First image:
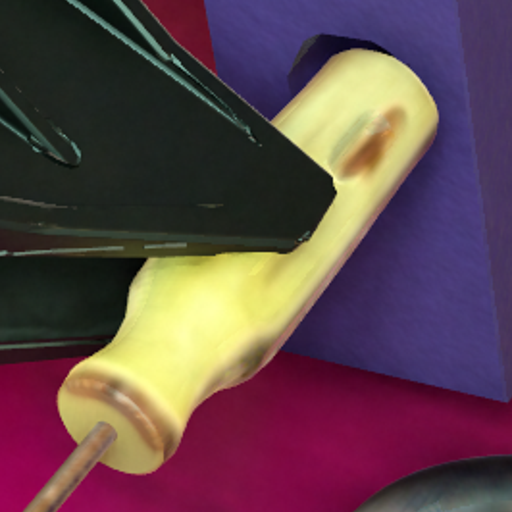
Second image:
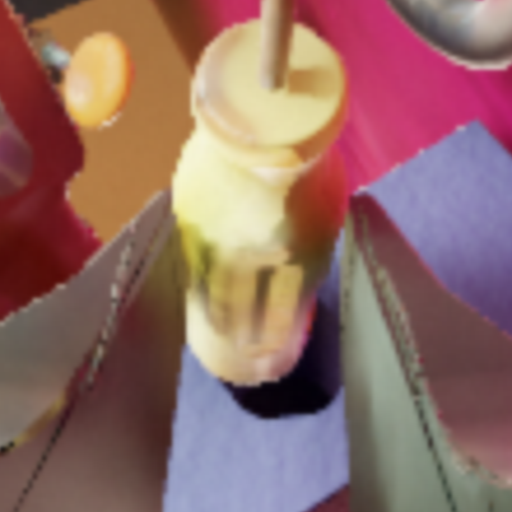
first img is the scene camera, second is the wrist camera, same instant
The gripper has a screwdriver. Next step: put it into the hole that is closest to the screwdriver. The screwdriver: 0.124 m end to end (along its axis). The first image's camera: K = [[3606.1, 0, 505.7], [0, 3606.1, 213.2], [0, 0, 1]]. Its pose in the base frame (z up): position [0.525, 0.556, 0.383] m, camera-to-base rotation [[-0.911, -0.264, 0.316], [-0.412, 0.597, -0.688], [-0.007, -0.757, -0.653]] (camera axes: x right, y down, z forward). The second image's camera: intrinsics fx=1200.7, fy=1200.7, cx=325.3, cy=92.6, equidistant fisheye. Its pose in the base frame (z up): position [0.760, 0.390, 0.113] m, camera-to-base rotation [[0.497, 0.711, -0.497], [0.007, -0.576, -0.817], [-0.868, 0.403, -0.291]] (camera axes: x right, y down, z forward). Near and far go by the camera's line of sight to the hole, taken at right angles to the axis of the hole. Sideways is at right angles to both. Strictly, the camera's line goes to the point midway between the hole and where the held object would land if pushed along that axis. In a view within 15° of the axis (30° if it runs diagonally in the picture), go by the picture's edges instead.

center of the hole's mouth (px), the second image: (282, 354)
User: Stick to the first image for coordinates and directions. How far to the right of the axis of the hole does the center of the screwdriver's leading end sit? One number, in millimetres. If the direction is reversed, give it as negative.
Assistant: 3
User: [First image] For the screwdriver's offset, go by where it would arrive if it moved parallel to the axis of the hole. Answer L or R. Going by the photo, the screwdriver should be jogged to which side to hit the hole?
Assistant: L
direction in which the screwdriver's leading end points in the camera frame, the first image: [0.48, -0.62, 0.62]
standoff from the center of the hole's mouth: 2 mm
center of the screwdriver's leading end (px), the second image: (247, 332)
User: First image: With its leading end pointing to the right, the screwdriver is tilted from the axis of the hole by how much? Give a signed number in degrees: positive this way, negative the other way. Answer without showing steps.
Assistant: 2
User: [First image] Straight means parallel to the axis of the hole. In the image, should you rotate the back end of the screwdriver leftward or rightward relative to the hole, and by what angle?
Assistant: Rightward, 2°
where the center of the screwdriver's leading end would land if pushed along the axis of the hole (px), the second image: (248, 336)
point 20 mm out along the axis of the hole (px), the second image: (279, 295)
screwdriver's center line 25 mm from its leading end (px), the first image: (287, 214)
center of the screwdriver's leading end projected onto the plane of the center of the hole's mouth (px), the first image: (391, 89)
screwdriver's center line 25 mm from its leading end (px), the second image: (254, 260)
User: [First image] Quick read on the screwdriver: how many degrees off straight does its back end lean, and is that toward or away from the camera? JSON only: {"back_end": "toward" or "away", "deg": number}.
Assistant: {"back_end": "away", "deg": 5}
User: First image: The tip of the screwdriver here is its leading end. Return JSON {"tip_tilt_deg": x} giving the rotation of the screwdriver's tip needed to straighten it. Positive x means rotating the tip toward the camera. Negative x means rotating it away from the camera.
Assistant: {"tip_tilt_deg": -5}
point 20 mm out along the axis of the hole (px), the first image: (289, 187)
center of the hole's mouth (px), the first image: (357, 97)
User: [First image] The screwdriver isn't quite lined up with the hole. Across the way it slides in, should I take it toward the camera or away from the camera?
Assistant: away
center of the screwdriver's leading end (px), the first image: (385, 96)
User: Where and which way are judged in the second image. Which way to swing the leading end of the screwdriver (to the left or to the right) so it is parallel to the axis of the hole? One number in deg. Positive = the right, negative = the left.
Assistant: 5
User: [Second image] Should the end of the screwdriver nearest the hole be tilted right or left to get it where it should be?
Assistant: right
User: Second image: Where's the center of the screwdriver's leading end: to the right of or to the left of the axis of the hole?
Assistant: left
